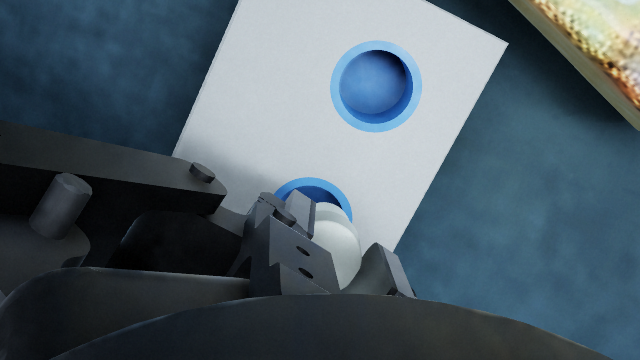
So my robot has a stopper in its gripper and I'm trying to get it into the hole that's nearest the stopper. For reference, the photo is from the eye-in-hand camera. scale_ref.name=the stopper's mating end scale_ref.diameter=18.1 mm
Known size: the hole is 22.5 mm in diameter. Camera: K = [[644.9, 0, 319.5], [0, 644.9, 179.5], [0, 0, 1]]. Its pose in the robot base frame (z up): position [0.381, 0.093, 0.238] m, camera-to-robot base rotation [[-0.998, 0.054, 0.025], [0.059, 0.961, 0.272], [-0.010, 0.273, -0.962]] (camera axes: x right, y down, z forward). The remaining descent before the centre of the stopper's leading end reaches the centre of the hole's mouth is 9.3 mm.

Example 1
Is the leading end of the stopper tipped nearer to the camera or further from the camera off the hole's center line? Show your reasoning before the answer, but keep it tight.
Leading end at [323, 227]
20 mm back along its center line: [323, 246]
If it were straight, that would be at [323, 252]
The difference has a component of 5.2 px nearer to the camera
At about 3.34 px/mm, that's 5.2 / 3.34 = 1.6 mm
Its back end leans asin(1.6 / 20) = 5° that way, so its leading end points further from the camera
=> further
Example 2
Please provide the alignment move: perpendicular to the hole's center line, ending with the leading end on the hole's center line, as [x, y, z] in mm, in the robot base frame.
[4.7, 0.2, 0.0]
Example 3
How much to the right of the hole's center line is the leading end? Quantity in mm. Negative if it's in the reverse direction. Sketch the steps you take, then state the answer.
Leading end at [323, 227], hole at [309, 219]
Gap along the axis ≈ 9.3 mm
Pushed straight in, it lands at [323, 217]
Its miss has a component of 14.4 px to the right
Scale that way ≈ 3.09 px/mm
Offset = 14.4 / 3.09 = 4.7 mm
=> 4.7
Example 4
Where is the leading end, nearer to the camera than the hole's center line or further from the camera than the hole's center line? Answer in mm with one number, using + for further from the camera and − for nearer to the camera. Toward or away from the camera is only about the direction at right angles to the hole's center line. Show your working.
Leading end at [323, 227], hole at [309, 219]
Gap along the axis ≈ 9.3 mm
Pushed straight in, it lands at [323, 217]
Its miss has a component of 2.0 px nearer to the camera
Scale that way ≈ 2.92 px/mm
Offset = 2.0 / 2.92 = 0.7 mm
=> -0.7
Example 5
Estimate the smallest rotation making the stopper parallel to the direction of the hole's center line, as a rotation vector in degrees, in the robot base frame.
[-4, 0, 0]
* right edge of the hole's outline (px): [343, 220]
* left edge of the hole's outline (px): [274, 217]
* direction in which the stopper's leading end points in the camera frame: [0.01, -0.20, 0.98]
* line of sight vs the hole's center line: 19°
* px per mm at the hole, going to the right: 3.1
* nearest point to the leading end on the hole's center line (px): [308, 228]
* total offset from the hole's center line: 4.7 mm
